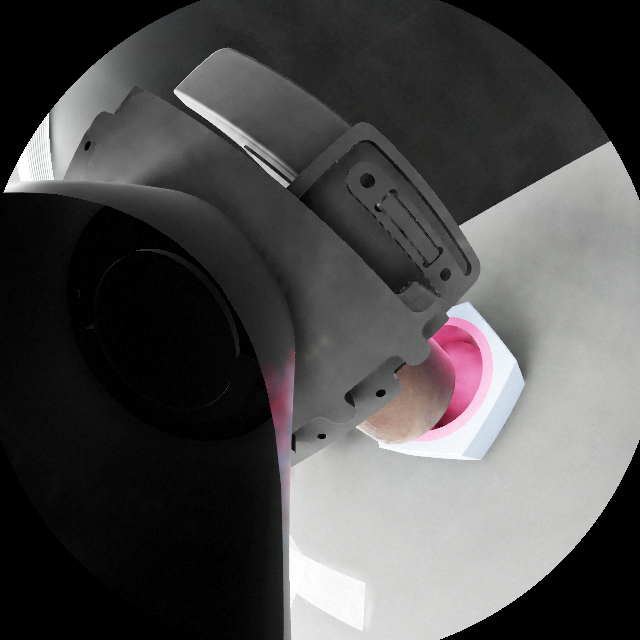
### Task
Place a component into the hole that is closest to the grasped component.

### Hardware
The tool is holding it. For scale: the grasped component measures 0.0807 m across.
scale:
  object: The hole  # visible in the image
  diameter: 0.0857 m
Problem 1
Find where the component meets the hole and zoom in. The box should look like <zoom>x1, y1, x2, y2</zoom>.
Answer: <zoom>280, 240, 540, 500</zoom>
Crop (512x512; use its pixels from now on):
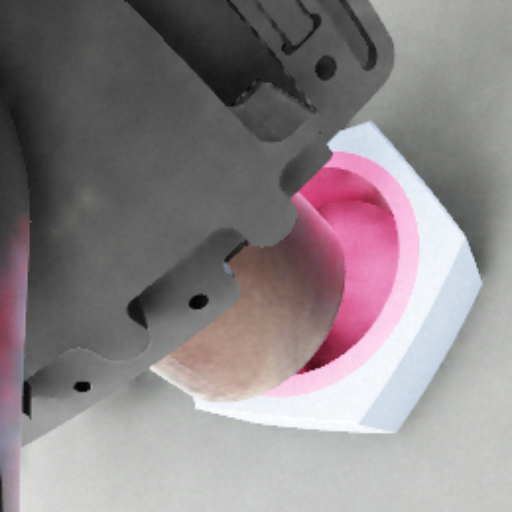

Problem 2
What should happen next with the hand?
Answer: Tilt the component's back end 6° toward the bottom of the picture and 8° toward the viewer, pivoting on its leading end. Shift the component 20.4 mm toward the top of the picture. Then push it straight in.

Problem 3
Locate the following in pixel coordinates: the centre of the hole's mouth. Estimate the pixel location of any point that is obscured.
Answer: (293, 265)

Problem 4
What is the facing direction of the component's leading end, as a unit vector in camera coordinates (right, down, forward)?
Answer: [0.74, 0.62, 0.28]

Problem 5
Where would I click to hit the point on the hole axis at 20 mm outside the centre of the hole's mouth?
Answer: (267, 244)

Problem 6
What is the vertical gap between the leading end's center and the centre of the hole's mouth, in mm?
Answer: 9.1 mm

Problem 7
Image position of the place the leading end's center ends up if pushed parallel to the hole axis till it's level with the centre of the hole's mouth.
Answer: (261, 308)
